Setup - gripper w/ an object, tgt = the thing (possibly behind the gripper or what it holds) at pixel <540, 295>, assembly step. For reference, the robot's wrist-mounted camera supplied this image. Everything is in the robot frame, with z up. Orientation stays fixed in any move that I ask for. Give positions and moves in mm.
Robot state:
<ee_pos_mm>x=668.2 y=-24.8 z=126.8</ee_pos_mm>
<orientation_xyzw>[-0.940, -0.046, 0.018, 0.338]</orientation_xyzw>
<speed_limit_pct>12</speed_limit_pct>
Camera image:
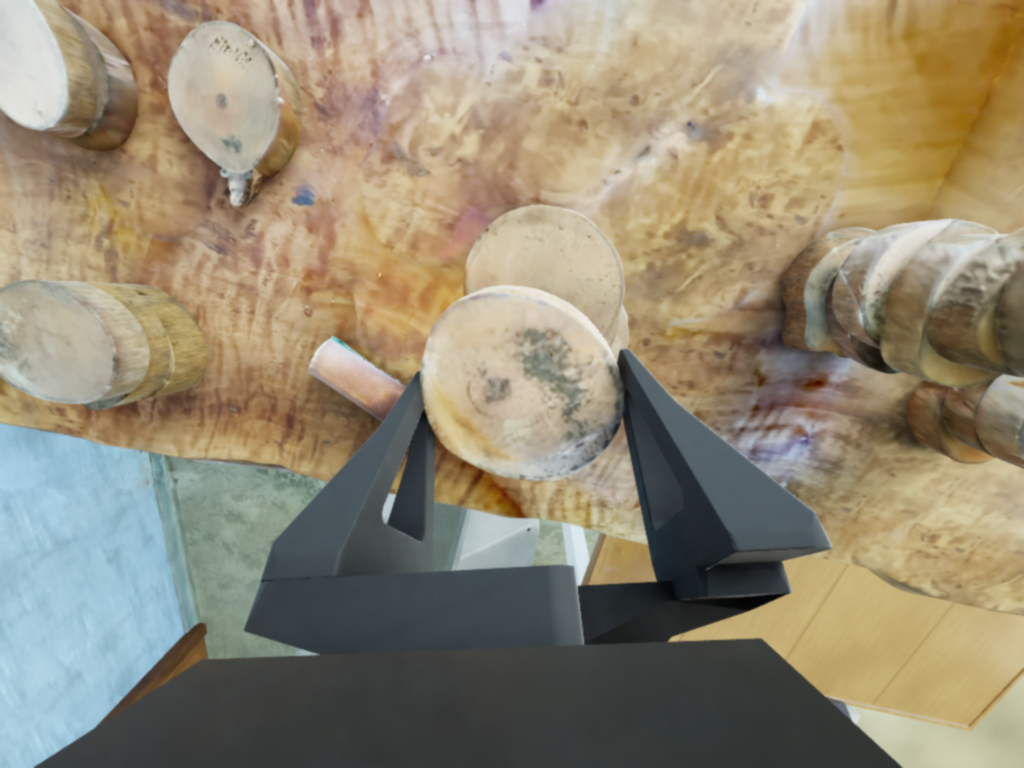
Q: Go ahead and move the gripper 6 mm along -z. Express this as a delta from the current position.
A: x=0.0 y=0.0 z=-6.0
